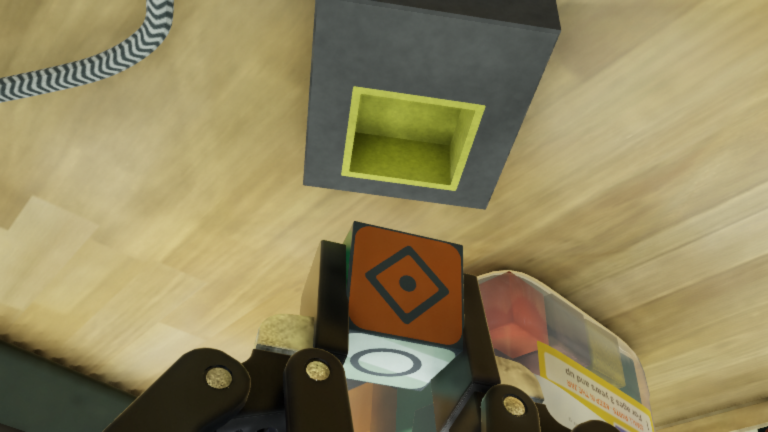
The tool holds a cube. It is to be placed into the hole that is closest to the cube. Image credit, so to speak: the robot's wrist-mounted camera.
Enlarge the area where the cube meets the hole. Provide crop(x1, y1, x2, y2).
crop(230, 0, 640, 410)
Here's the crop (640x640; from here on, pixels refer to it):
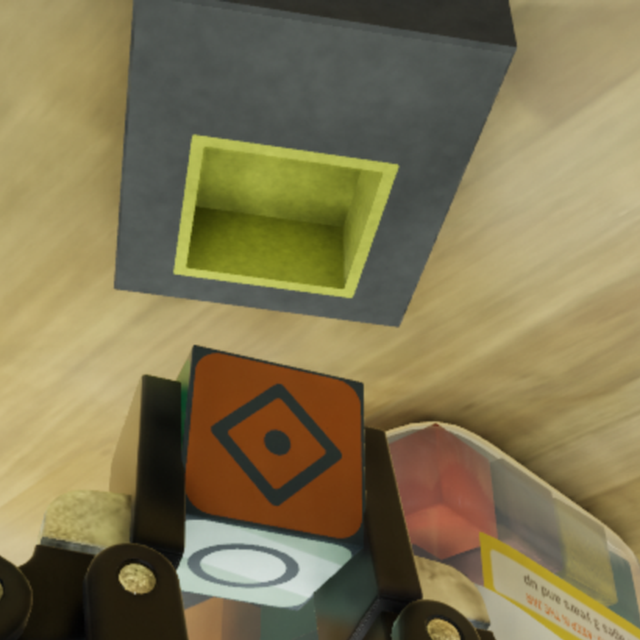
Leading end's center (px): (252, 406)
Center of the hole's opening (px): (278, 222)
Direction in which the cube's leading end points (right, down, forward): [0.05, -0.82, 0.57]
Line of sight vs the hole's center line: 45°
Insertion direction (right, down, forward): [0.06, -0.78, 0.62]
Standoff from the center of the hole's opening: 36.1 mm
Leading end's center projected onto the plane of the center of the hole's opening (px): (261, 253)
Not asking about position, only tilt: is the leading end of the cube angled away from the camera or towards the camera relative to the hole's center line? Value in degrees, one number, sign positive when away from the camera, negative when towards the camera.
-3
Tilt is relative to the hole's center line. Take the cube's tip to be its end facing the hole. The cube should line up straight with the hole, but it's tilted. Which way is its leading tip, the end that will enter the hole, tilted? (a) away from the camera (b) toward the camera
b
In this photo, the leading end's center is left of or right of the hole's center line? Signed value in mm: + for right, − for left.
-3.1
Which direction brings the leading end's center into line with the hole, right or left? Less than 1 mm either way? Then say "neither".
Right
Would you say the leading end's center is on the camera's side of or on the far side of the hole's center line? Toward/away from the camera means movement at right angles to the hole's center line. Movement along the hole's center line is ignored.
Far side
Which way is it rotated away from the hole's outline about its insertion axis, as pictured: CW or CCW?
CW
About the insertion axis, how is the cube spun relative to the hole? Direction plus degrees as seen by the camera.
CW 10°
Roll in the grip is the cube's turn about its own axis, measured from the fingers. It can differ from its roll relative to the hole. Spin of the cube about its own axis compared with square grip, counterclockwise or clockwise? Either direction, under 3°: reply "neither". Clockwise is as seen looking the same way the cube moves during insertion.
neither
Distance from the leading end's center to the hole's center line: 9.0 mm
